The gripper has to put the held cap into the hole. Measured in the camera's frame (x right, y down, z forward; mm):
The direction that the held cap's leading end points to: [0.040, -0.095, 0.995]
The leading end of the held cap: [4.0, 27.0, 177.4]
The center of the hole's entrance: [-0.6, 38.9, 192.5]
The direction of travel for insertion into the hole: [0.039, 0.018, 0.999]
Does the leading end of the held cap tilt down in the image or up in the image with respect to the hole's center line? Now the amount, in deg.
Up, 6.5°
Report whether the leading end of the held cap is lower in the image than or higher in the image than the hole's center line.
Higher
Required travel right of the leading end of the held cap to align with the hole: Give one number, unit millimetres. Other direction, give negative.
-5.2
